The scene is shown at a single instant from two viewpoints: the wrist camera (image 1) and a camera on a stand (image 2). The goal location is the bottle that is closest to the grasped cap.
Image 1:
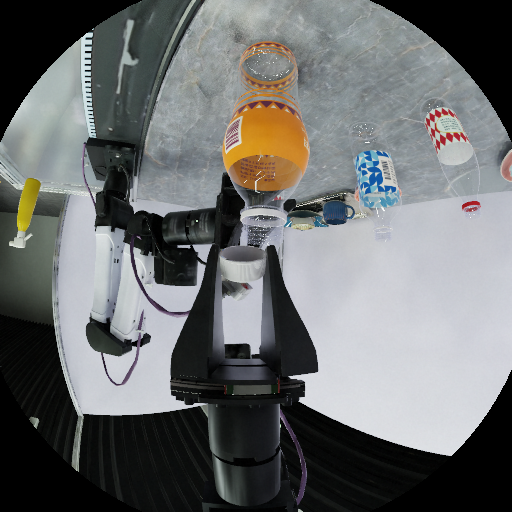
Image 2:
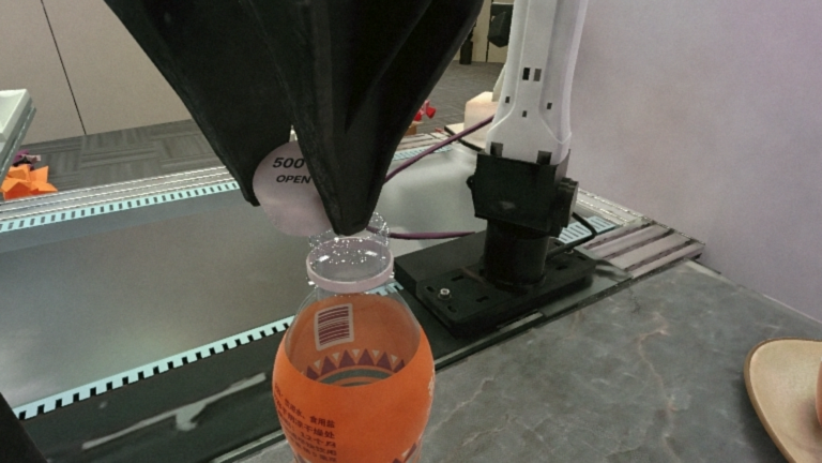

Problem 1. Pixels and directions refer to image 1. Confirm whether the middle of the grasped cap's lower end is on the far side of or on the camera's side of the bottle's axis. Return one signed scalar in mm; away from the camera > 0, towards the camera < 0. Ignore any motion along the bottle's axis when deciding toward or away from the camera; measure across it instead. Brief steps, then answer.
Image 1: leading end at [243, 252], bottle at [262, 242]
Image 2: leading end at [312, 198], bottle at [348, 223]
Let g be the gap along the axis, d the offset away from image 1's camera, and s the offset to the right in image 1
s ≈ -12.3 mm
In image 1 it looks 7.1 mm out along the axis: 0.99 g + 0.16 d + 0.01 s = 7.1
In image 2 it looks 8.7 mm out along the axis: 0.88 g - 0.39 d - 0.25 s = 8.7
Solving: g = 7.1 mm, d = 1.5 mm
So: +1.5

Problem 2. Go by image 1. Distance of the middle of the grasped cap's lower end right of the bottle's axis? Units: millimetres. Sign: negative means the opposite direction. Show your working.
Leading end at [243, 252], bottle at [262, 242]
Gap along the axis ≈ 7.0 mm
Pushed straight on, it lands at [243, 242]
Its miss has a component of 19.3 px left
Scale that way ≈ 1.57 px/mm
Offset = 19.3 / 1.57 = 12.3 mm
So: -12.3

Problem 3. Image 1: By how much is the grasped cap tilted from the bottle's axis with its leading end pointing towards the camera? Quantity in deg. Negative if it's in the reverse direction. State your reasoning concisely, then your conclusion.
If it were straight, the grasped cap would be seen about 84° from end-on
It's seen about 111° from end-on
Its rear end leans 111 - 84 = 27° away from the camera, so its leading end points towards the camera
So: +27
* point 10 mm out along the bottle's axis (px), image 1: [262, 258]
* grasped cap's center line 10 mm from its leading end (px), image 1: [242, 267]
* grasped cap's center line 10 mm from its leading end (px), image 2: [302, 178]
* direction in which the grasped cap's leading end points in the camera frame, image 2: [0.15, 0.58, 0.80]
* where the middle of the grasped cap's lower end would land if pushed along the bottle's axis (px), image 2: [314, 218]

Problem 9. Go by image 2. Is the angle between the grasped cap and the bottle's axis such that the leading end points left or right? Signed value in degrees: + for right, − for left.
+14
